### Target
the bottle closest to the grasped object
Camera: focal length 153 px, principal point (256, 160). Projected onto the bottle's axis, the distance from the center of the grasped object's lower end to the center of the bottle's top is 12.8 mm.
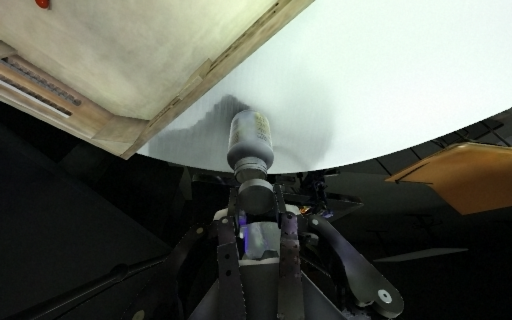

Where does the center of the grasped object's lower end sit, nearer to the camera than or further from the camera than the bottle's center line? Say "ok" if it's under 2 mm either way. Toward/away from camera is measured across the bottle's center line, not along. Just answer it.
Further
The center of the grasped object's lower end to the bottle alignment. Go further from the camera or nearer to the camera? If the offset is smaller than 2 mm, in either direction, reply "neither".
Nearer
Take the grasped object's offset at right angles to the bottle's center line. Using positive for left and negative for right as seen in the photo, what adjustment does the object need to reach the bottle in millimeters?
+5.5 mm
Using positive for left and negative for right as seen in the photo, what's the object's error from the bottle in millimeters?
-5.5 mm
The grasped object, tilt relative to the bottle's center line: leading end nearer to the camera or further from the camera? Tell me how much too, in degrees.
Further, 22°
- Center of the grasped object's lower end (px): (256, 193)
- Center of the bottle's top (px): (250, 177)
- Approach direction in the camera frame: [-0.03, -0.75, 0.66]
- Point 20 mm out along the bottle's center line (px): (250, 194)
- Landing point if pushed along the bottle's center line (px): (255, 183)
